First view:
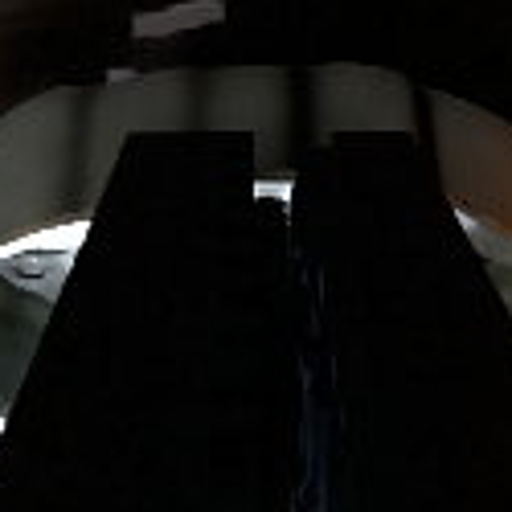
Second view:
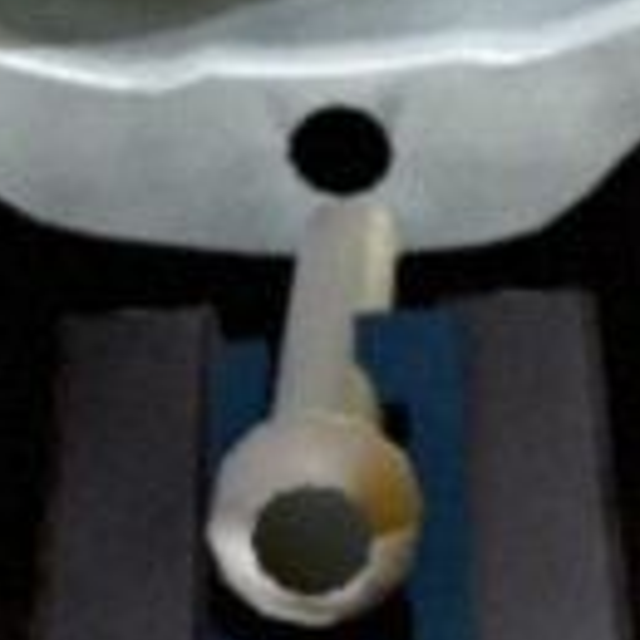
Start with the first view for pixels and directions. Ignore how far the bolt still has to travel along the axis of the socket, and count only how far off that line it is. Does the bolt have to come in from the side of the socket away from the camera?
No
